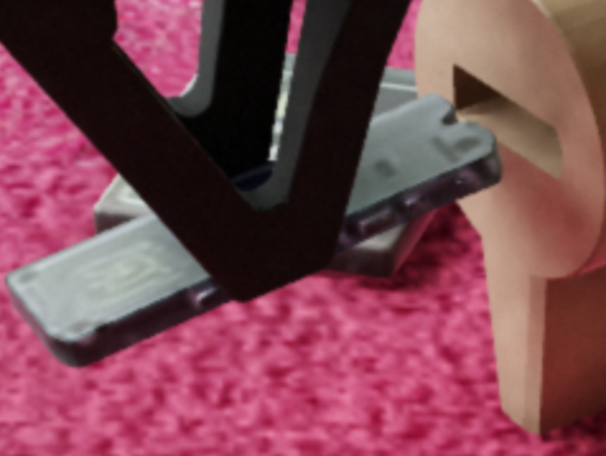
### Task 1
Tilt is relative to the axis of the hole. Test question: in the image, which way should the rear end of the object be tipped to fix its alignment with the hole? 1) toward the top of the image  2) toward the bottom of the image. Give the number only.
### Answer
1
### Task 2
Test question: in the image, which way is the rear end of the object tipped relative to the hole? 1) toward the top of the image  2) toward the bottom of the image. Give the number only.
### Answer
2
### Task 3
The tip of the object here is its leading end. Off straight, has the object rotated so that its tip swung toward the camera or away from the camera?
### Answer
Toward the camera
